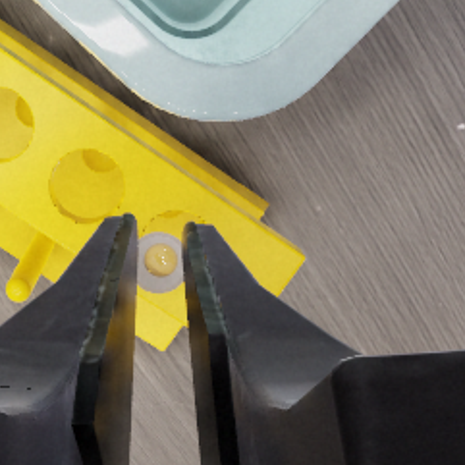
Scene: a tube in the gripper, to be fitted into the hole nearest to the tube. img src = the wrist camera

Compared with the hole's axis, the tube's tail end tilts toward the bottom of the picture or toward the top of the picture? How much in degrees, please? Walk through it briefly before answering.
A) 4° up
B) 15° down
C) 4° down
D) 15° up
Leading end at (161, 260)
50 mm back along its center line: (159, 261)
If it were straight, that would be at (166, 316)
The difference has a component of 53.1 px toward the top of the picture
At about 4.17 px/mm, that's 53.1 / 4.17 = 12.7 mm
Its tail end leans asin(12.7 / 50) = 15° that way, so its leading end points toward the bottom of the picture
So: D

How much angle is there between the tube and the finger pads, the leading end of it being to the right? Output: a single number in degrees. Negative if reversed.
0

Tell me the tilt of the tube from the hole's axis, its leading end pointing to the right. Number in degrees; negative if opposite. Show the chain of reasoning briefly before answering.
Leading end at (161, 260)
50 mm back along its center line: (159, 261)
If it were straight, that would be at (166, 316)
The difference has a component of 5.2 px to the left
At about 4.38 px/mm, that's 5.2 / 4.38 = 1.2 mm
Its tail end leans asin(1.2 / 50) = 1° that way, so its leading end points to the right
So: 1

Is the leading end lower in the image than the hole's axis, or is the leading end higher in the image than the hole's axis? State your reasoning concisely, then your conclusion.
Leading end at (161, 260), hole at (177, 246)
Gap along the axis ≈ 1.8 mm
Pushed straight in, it lands at (160, 258)
Its miss has a component of 11.3 px toward the bottom of the picture
Scale that way ≈ 3.28 px/mm
Offset = 11.3 / 3.28 = 3.4 mm
So: Lower
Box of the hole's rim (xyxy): [140, 210, 213, 281]
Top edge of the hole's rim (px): (176, 210)
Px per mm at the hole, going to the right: 3.4
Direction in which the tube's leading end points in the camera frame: [-0.07, 0.09, 0.99]
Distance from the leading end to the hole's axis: 5.9 mm
